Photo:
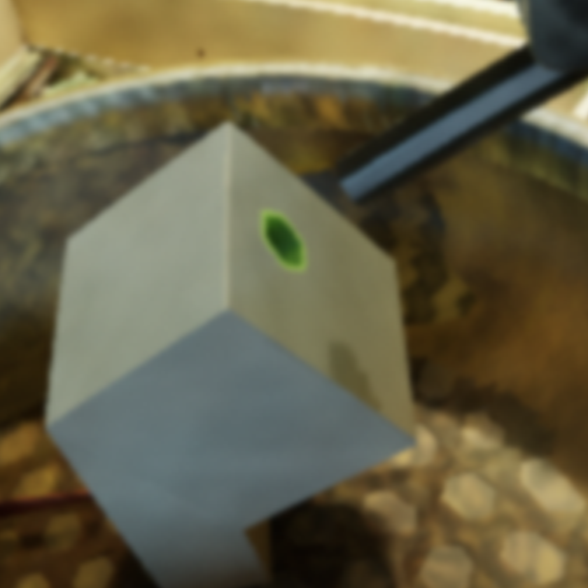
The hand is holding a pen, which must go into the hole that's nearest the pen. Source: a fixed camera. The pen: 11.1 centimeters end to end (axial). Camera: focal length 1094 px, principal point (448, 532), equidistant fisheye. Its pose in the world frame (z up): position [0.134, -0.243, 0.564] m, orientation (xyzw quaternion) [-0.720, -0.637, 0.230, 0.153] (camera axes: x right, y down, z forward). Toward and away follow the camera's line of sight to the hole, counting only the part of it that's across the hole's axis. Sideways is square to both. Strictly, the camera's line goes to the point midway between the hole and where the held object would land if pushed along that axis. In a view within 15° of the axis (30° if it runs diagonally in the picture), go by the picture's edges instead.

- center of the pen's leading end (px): (353, 184)
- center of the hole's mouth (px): (283, 240)
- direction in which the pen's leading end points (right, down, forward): [-0.82, 0.38, 0.43]
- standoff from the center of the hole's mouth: 14 mm
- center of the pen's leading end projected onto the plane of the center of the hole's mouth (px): (278, 231)

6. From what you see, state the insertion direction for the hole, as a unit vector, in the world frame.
[0.00, -0.90, -0.44]

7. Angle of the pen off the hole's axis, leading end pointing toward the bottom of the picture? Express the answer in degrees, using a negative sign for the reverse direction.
1

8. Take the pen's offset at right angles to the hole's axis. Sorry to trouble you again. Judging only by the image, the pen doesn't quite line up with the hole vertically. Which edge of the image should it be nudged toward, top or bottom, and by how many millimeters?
Bottom, 2 mm

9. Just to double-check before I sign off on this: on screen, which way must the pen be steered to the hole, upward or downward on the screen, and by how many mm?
Downward, 2 mm

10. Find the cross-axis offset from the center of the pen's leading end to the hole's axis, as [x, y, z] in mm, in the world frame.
[1.1, 0.5, -1.1]
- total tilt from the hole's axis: 2°
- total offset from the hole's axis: 2 mm
